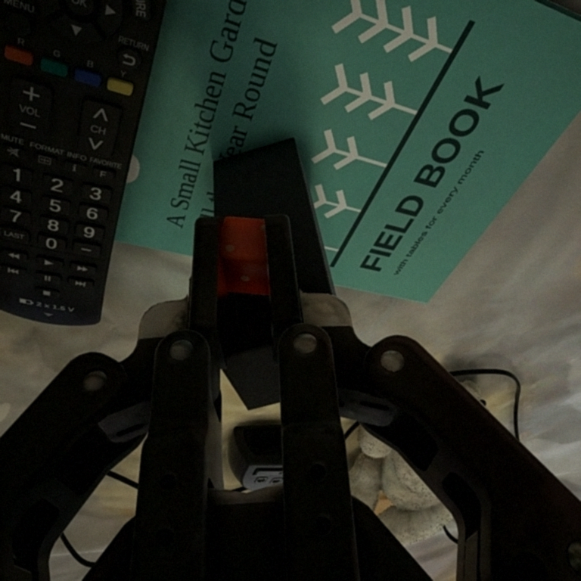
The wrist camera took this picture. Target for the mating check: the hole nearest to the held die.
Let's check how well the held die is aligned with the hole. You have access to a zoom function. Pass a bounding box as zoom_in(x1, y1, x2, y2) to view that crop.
zoom_in(180, 210, 350, 380)
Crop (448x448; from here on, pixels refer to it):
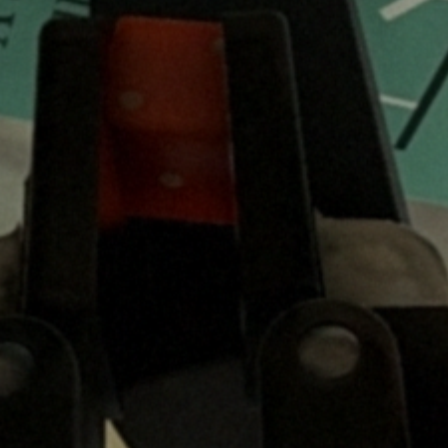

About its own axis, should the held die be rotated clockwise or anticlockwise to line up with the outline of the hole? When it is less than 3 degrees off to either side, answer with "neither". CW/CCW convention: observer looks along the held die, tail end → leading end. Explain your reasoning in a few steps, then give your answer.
Across its leading end, its midline runs from (120, 161) to (258, 173)
Matched to the hole, that would run from (119, 175) to (258, 159)
So it's rolled about 15° clockwise
=> anticlockwise

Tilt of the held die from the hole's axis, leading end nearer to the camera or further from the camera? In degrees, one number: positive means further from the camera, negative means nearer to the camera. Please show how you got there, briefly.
Leading end at (189, 167)
10 mm back along its center line: (182, 110)
If it were straight, that would be at (160, 104)
The difference has a component of 12.1 px nearer to the camera
At about 5.77 px/mm, that's 12.1 / 5.77 = 2.1 mm
Its tail end leans asin(2.1 / 10) = 12° that way, so its leading end points further from the camera
=> 12

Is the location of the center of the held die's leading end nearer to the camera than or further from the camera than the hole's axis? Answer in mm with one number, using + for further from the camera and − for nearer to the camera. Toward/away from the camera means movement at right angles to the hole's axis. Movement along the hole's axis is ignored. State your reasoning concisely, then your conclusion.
Leading end at (189, 167), hole at (219, 226)
Gap along the axis ≈ 10.4 mm
Pushed straight in, it lands at (216, 226)
Its miss has a component of 0.9 px further from the camera
Scale that way ≈ 5.81 px/mm
Offset = 0.9 / 5.81 = 0.2 mm
=> 0.2

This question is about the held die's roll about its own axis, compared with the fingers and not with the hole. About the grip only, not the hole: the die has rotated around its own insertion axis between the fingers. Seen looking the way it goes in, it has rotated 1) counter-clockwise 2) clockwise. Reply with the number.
2

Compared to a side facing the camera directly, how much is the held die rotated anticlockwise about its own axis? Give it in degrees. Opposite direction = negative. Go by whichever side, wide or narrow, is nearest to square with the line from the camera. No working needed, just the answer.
-15

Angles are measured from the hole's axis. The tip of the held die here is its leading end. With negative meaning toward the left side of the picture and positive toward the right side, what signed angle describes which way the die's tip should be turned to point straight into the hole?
+11°

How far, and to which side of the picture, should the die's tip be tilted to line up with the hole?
11° to the right
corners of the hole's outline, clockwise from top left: (142, 193), (285, 152), (304, 263), (148, 306)
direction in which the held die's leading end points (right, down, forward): [0.01, 0.58, 0.81]
